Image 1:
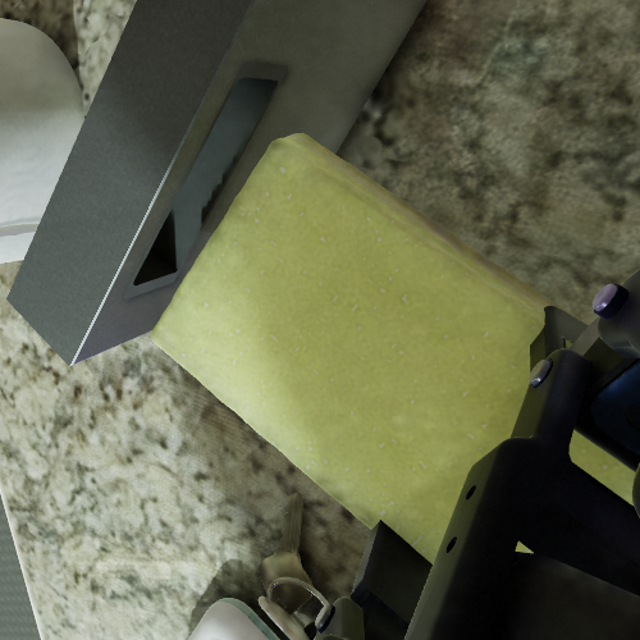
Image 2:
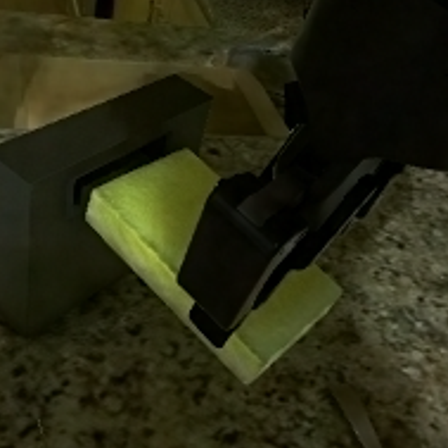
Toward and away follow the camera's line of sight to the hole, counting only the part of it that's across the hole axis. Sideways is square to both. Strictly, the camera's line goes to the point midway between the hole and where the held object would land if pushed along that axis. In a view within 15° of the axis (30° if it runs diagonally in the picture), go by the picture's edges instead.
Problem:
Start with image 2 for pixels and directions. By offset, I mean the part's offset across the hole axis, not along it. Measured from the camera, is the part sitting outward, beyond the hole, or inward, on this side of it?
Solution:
Inward

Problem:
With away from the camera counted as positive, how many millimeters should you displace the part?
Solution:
9.4 mm

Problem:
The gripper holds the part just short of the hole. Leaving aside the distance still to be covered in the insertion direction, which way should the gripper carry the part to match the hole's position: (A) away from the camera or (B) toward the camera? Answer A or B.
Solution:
A

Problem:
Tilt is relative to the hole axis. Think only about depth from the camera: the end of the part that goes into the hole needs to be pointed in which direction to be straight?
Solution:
Away from the camera

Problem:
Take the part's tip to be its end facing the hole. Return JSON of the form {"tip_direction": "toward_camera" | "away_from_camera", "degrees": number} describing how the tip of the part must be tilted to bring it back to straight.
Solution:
{"tip_direction": "away_from_camera", "degrees": 4}

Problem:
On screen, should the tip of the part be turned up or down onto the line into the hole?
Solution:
down

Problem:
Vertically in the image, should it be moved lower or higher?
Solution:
Lower
